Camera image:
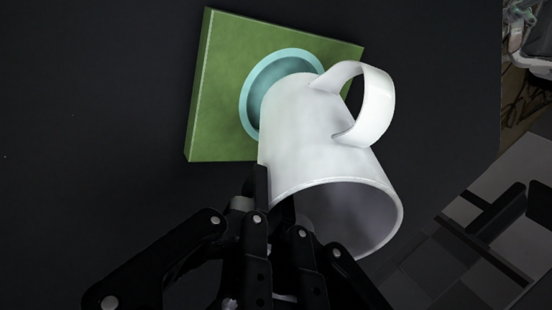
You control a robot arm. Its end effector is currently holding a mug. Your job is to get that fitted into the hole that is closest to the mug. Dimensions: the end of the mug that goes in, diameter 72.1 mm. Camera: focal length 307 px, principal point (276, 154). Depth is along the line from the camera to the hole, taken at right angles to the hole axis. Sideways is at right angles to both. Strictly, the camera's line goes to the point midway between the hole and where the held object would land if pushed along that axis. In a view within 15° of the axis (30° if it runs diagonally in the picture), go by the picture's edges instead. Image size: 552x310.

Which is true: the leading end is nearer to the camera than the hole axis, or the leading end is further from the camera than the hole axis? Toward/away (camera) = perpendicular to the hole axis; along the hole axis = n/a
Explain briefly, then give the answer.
Leading end at (299, 108), hole at (285, 100)
Gap along the axis ≈ 15.5 mm
Pushed straight in, it lands at (291, 102)
Its miss has a component of 5.8 px further from the camera
Scale that way ≈ 0.88 px/mm
Offset = 5.8 / 0.88 = 6.6 mm
Answer: further

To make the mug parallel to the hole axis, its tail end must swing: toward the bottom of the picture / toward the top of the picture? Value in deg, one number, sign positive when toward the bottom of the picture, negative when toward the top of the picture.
-21

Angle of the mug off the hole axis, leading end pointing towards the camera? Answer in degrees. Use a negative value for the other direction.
-13

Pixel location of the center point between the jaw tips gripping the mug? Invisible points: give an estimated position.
(265, 181)

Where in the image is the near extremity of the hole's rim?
(254, 77)

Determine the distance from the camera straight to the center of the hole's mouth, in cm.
28.1 cm

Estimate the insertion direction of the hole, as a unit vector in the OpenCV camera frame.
[-0.46, -0.50, 0.74]

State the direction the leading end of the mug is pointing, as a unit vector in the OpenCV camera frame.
[-0.07, -0.65, 0.76]

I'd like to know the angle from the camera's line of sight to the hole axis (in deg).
37
